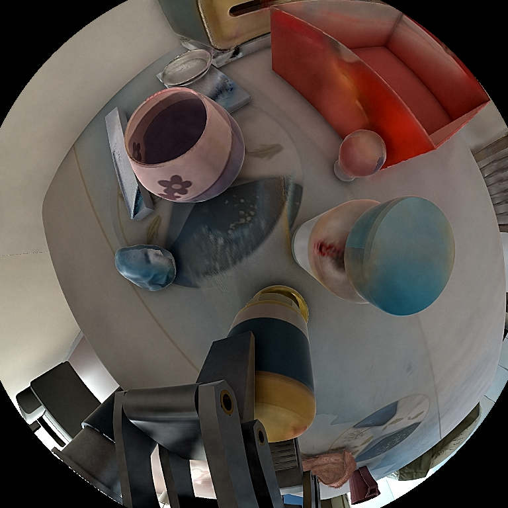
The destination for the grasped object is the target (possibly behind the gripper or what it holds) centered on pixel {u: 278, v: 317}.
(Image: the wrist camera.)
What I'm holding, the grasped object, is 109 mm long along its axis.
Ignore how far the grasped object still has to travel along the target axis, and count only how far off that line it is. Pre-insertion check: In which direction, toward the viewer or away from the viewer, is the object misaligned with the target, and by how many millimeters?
Toward the viewer, 4.9 mm
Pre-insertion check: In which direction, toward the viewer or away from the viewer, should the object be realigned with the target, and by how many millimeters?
Away from the viewer, 4.9 mm
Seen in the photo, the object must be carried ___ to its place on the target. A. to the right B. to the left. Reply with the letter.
A
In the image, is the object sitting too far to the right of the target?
No
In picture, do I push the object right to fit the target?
Yes
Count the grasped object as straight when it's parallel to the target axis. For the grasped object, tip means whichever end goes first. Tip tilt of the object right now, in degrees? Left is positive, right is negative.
-6°
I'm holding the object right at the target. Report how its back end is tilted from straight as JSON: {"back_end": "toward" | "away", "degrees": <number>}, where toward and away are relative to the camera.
{"back_end": "away", "degrees": 11}
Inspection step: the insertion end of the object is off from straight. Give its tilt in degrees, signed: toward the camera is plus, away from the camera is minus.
11°
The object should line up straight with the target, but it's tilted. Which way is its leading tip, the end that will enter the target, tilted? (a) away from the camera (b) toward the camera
b
